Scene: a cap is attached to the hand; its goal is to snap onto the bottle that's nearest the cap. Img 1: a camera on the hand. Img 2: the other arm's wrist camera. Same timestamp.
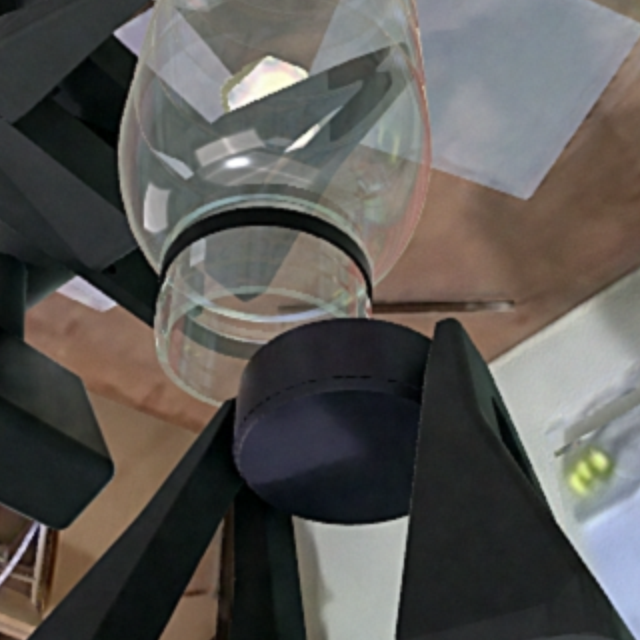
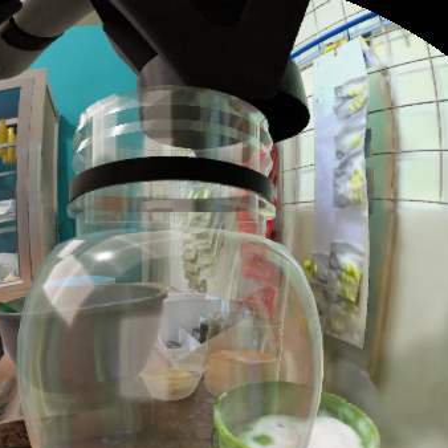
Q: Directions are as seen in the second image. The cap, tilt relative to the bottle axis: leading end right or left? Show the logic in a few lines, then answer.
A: Leading end at (225, 122)
10 mm back along its center line: (220, 90)
If it were straight, that would be at (225, 89)
The difference has a component of 4.6 px left
At about 4.33 px/mm, that's 4.6 / 4.33 = 1.1 mm
Its tail end leans asin(1.1 / 10) = 6° that way, so its leading end points right
Answer: Right

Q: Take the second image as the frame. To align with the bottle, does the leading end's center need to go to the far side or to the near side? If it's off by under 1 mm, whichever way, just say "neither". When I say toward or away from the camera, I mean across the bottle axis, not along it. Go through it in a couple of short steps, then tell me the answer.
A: The second image: leading end at (225, 122), bottle at (172, 126)
The first image: leading end at (351, 398), bottle at (261, 356)
Let g be the gap along the axis, d the offset away from the second image's camera, and s the offset to the right in the second image
s ≈ 11.0 mm
In the second image it looks 1.8 mm out along the axis: 0.92 g - 0.39 d + 0.03 s = 1.8
In the first image it looks 15.7 mm across the axis (right is positive): 0.8 d + 0.6 s = 15.7
Solving: g = 6.4 mm, d = 11.4 mm
Answer: Near side

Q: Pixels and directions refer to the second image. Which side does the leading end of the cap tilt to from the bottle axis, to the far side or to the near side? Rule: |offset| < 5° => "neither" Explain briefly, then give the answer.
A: Leading end at (225, 122)
10 mm back along its center line: (220, 90)
If it were straight, that would be at (225, 89)
The difference has a component of 1.1 px to the far side
At about 1.77 px/mm, that's 1.1 / 1.77 = 0.6 mm
Its tail end leans asin(0.6 / 10) = 3° that way, so its leading end points to the near side
Answer: neither
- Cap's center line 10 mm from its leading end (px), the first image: (351, 444)
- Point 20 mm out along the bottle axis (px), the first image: (255, 457)
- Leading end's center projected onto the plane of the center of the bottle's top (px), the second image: (225, 144)
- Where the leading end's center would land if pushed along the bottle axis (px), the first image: (350, 369)
